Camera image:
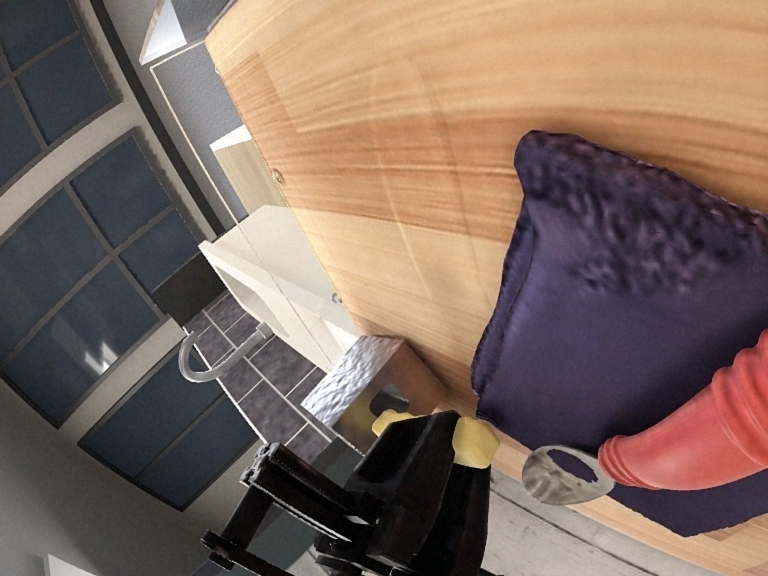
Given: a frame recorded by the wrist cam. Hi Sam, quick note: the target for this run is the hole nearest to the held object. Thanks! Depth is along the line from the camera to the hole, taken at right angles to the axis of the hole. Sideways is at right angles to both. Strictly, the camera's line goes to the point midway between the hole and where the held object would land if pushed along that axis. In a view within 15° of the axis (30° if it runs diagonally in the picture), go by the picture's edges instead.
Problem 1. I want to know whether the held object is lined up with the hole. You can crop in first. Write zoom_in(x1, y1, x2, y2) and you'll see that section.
zoom_in(300, 340, 480, 520)
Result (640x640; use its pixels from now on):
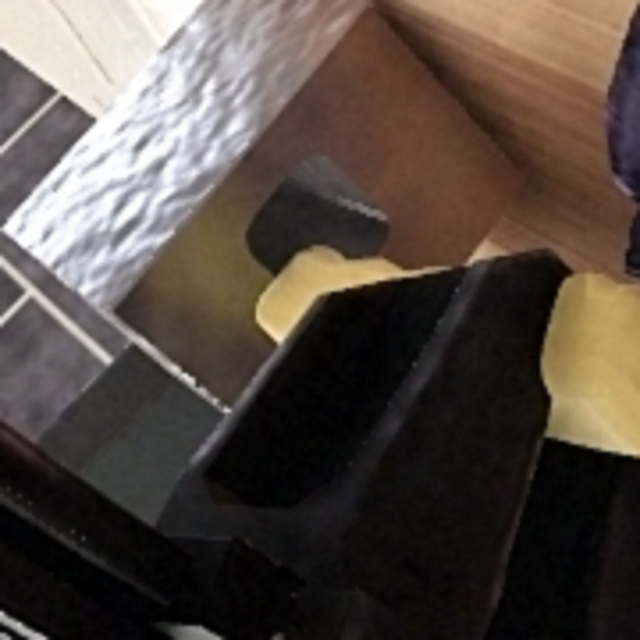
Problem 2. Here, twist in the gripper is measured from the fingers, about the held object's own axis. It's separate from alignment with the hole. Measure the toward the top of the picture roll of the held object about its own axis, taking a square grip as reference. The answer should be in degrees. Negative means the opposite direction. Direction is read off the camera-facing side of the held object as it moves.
4
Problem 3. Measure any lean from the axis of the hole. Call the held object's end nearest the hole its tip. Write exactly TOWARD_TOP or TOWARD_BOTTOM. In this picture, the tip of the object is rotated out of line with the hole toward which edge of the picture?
TOWARD_BOTTOM
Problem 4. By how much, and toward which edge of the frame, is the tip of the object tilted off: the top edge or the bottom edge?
9° toward the bottom edge
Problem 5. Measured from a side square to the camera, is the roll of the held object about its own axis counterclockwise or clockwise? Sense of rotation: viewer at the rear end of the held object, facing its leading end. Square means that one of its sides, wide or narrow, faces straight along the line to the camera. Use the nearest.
Clockwise
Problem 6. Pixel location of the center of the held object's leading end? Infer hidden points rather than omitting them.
(307, 311)
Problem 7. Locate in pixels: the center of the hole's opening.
(319, 234)
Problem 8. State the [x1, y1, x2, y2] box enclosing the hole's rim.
[246, 156, 389, 306]
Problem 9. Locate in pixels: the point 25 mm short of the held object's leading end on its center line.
(444, 338)
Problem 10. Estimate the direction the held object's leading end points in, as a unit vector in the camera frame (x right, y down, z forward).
[-0.54, 0.20, 0.82]
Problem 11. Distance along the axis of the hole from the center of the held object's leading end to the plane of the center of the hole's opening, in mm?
3 mm
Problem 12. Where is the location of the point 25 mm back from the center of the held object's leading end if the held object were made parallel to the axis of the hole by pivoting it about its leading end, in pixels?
(432, 376)
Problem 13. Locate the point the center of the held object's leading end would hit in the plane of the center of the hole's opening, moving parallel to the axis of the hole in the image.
(293, 304)
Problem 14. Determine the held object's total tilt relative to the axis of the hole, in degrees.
9
